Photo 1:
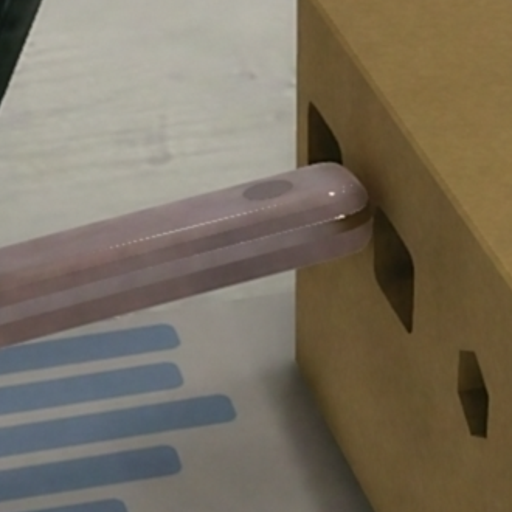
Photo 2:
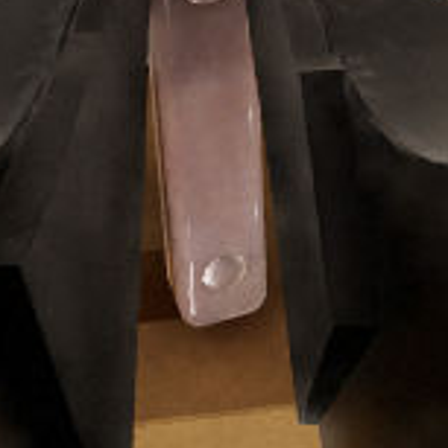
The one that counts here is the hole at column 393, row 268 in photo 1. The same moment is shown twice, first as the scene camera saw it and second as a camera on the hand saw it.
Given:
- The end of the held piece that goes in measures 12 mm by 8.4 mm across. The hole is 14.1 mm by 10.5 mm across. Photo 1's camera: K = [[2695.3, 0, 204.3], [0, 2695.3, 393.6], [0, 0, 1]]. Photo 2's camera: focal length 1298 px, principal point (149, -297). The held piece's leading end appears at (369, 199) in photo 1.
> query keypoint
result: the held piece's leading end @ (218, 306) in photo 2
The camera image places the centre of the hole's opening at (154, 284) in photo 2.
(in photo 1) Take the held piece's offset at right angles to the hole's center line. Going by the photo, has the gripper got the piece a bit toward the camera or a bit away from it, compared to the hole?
A bit away from the camera, 4.8 mm.

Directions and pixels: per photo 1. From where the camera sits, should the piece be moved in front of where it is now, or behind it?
in front
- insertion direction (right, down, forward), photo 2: [0.09, 0.82, 0.56]
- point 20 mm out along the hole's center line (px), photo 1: (220, 295)
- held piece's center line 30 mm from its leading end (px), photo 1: (113, 267)
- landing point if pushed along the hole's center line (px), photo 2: (218, 307)

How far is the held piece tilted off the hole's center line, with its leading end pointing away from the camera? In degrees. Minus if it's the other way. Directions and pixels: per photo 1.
-6
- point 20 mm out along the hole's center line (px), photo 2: (140, 195)
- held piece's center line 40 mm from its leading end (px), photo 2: (203, 74)
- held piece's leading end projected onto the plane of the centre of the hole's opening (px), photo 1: (371, 199)
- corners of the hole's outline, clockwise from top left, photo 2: (101, 255), (201, 244), (209, 315), (104, 327)

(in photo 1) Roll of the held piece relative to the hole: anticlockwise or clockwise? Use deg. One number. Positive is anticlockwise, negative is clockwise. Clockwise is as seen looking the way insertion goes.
13

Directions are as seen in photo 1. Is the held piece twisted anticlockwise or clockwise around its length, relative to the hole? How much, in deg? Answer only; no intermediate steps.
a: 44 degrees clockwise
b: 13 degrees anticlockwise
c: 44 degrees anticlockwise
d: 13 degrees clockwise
b
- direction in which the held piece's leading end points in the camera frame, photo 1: [0.96, -0.26, 0.09]

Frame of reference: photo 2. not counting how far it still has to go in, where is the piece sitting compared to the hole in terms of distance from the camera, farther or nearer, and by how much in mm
nearer, 4.6 mm

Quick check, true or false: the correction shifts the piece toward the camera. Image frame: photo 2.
False
